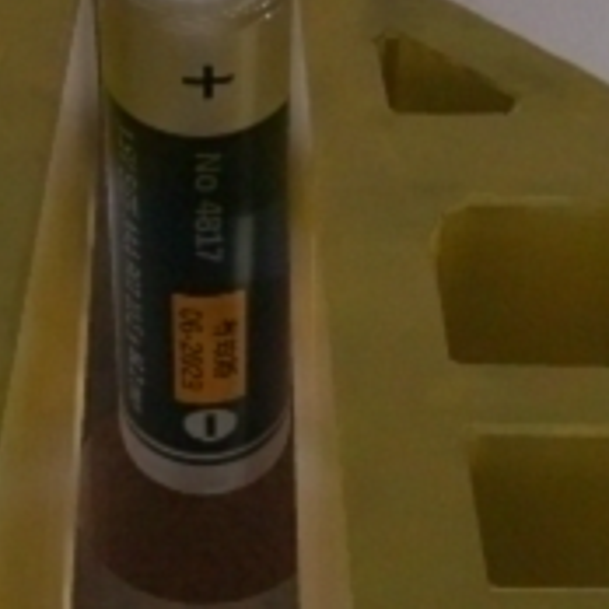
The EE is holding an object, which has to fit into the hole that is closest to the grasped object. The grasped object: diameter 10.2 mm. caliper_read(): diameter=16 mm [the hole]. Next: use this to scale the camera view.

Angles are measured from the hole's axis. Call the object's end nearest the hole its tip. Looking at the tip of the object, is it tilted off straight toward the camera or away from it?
Away

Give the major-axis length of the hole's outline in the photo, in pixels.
263

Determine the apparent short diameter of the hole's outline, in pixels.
223

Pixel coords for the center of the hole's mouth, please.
(204, 487)

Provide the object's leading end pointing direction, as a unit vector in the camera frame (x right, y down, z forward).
[-0.01, 0.75, 0.66]

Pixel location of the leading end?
(205, 425)

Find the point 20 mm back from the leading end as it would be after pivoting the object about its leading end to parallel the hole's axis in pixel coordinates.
(213, 199)

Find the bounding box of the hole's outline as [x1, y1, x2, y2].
[72, 380, 335, 604]

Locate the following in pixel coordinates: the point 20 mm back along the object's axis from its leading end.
(203, 219)

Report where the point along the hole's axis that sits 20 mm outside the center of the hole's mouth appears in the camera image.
(212, 268)

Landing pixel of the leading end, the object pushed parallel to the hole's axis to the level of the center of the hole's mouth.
(204, 460)

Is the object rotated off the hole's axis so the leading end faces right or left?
right

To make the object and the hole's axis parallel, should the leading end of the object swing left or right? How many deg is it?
2° left

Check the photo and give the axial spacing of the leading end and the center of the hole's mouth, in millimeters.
3

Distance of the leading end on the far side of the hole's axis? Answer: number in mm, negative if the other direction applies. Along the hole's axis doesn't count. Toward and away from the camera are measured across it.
2

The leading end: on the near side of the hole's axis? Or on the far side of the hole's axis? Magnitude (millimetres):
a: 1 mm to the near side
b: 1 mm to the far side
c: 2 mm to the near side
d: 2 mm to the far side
d
